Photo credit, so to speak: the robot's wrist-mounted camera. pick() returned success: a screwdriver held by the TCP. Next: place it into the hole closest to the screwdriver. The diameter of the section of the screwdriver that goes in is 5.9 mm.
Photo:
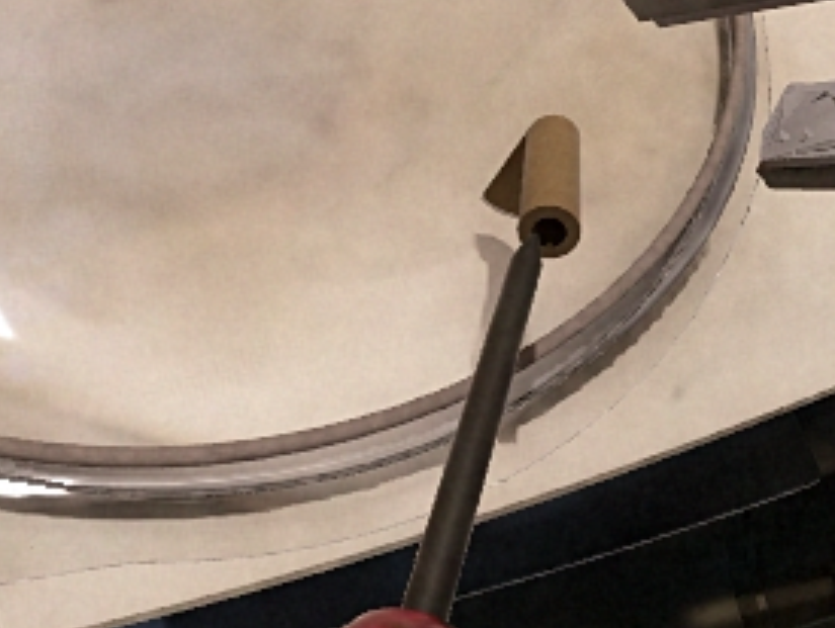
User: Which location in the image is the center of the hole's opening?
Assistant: x=549, y=232
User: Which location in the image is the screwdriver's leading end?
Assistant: x=534, y=236
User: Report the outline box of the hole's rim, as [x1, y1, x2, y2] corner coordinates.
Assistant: [531, 217, 566, 247]
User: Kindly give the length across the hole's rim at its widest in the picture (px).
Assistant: 36 px
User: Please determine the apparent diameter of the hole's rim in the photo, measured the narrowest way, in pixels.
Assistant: 30 px
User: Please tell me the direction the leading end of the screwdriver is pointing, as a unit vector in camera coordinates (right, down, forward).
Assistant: [0.12, -0.49, 0.87]
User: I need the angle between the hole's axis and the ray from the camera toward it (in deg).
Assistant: 32°
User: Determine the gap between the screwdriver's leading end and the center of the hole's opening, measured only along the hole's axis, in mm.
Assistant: 2.6 mm
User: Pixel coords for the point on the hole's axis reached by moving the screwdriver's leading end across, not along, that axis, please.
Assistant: x=548, y=239
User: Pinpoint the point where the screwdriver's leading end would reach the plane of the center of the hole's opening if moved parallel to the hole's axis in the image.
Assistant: x=534, y=228
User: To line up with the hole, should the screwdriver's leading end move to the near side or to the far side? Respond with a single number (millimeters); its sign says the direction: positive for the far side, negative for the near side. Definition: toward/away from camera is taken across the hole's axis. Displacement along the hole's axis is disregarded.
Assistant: 0.6
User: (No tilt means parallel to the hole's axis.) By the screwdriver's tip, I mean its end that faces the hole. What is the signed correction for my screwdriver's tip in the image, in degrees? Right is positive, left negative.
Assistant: -7°
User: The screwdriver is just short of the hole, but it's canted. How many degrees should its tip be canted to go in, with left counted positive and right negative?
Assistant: +7°
